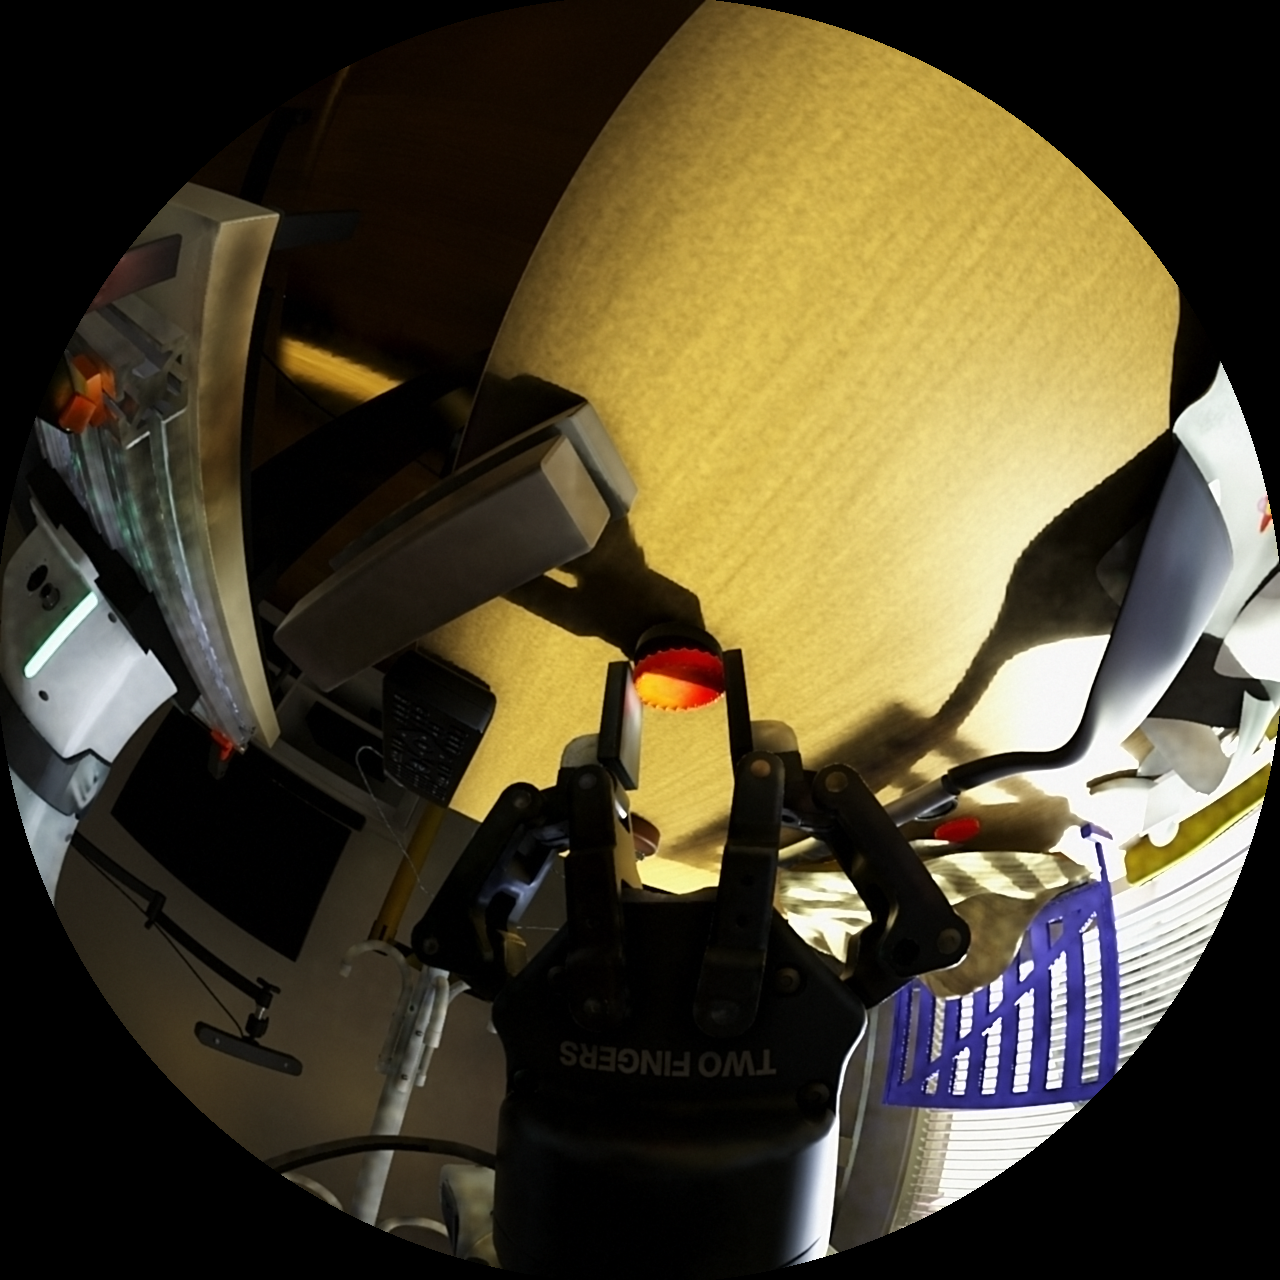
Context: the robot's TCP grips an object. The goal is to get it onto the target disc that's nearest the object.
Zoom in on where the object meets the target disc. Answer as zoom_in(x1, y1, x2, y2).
zoom_in(560, 530, 770, 740)
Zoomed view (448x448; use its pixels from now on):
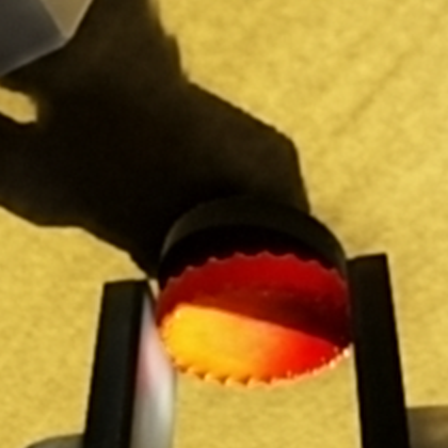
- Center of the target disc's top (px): (250, 293)
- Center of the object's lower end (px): (254, 306)
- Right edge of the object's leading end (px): (353, 307)
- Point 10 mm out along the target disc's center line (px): (241, 340)
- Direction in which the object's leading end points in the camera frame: [0.01, -0.81, 0.58]
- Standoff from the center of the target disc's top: 6.2 mm
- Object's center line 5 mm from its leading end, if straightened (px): (250, 330)
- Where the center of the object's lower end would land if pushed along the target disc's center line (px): (259, 278)
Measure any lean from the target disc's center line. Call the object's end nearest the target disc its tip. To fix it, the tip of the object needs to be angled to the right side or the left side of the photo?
It needs to be angled to the right side.
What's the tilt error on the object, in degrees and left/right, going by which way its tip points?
11.3° left
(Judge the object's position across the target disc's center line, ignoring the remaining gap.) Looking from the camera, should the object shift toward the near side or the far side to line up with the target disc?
Far side
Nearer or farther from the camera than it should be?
nearer
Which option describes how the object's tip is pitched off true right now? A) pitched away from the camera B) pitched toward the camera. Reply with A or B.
B
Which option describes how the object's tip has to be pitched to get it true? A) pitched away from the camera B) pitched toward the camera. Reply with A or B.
A
